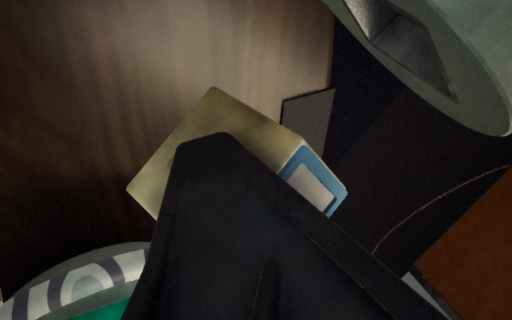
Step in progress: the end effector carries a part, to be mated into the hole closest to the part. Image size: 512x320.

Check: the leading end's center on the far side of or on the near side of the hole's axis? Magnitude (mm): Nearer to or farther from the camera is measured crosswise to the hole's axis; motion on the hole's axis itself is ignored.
Near side, 7 mm
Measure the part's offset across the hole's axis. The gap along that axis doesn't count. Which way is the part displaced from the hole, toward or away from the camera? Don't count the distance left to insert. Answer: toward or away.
toward
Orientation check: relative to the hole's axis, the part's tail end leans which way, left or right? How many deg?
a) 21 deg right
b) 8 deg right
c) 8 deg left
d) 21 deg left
b
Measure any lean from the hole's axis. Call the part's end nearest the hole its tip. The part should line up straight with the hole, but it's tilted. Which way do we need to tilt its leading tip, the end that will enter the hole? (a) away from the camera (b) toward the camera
b
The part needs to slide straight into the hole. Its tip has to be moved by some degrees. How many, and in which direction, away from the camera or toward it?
11 degrees, toward the camera.
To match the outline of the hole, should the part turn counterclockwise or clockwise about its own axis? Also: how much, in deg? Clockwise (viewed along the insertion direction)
Counterclockwise, 4 deg
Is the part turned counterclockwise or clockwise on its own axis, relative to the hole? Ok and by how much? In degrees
Clockwise, 4 deg
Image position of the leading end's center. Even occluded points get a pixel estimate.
(283, 138)
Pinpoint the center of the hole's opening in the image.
(390, 34)
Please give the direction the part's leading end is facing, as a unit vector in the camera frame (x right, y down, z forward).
[0.60, -0.80, 0.05]
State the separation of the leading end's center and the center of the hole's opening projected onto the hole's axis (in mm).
34 mm
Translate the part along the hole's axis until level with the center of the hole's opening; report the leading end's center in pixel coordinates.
(392, 27)
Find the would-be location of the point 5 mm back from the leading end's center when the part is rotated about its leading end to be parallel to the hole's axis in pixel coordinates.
(267, 154)
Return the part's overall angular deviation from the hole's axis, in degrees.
13 deg
